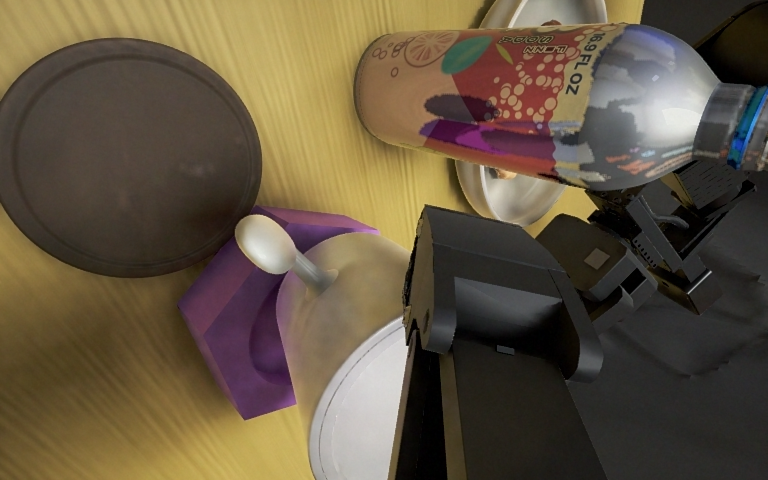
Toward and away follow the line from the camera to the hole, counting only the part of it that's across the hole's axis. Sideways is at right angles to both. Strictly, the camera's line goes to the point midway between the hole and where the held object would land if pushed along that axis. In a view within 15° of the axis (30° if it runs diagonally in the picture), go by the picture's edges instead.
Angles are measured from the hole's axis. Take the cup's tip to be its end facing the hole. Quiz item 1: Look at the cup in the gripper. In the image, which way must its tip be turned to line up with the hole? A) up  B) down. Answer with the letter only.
B
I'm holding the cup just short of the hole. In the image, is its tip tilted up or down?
Up
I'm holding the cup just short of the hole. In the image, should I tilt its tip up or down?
Down
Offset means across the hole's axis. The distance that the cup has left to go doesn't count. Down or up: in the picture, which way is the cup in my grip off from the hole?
up
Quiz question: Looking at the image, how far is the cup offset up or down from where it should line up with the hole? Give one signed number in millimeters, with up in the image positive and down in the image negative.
+20 mm
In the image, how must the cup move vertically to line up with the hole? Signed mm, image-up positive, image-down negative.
-20 mm
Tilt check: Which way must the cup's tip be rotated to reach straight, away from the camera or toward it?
The tip must be rotated 17.9° toward the camera.
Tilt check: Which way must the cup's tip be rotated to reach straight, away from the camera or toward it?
The tip must be rotated 17.9° toward the camera.
